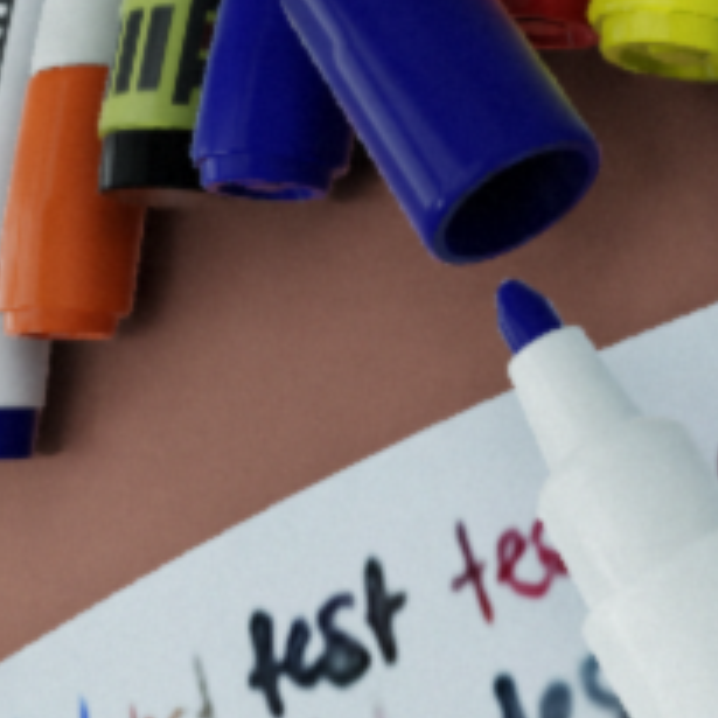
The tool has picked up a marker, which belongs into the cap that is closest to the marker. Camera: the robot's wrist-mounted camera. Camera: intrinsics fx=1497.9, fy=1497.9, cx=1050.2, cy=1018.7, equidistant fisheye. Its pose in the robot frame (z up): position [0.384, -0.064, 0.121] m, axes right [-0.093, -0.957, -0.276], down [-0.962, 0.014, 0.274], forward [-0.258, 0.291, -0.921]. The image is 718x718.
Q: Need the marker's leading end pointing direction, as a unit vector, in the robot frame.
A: [0.91, 0.39, 0.11]
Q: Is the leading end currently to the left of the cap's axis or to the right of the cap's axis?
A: left
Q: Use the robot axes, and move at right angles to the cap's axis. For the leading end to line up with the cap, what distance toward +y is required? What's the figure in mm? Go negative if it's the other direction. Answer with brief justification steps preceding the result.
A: Move to the right ≈ 4.0 mm, along [0.44, -0.80, -0.40]
Move further from the camera ≈ 8.6 mm, along [-0.11, 0.40, -0.91]
y: 4.0 × -0.8 + 8.6 × 0.4 = 0.2 mm
So: 0.2
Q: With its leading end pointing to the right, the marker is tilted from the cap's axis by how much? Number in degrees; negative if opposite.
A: 2
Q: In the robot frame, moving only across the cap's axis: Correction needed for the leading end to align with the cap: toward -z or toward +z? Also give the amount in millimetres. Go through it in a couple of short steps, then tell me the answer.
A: Move to the right ≈ 4.0 mm, along [0.44, -0.80, -0.40]
Move further from the camera ≈ 8.6 mm, along [-0.11, 0.40, -0.91]
z: 4.0 × -0.4 + 8.6 × -0.91 = -9.4 mm
So: -z, 9.4 mm
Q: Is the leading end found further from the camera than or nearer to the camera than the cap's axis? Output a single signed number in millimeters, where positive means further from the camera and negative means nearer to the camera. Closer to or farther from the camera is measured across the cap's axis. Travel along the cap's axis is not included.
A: -8.6
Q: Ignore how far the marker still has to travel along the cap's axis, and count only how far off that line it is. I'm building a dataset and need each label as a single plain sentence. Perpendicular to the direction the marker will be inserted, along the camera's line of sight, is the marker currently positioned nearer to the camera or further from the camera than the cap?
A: It is positioned nearer to the camera.
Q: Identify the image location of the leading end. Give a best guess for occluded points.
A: (504, 279)
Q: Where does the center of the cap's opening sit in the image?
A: (517, 203)
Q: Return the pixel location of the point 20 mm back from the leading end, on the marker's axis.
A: (627, 494)
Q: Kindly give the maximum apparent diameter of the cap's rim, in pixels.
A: 167 px
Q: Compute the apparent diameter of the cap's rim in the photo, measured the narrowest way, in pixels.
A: 70 px
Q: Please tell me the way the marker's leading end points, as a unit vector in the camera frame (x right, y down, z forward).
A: [-0.49, -0.84, -0.23]
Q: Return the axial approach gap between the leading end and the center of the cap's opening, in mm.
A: 9.3 mm
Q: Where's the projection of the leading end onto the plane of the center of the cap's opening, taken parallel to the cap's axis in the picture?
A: (448, 191)
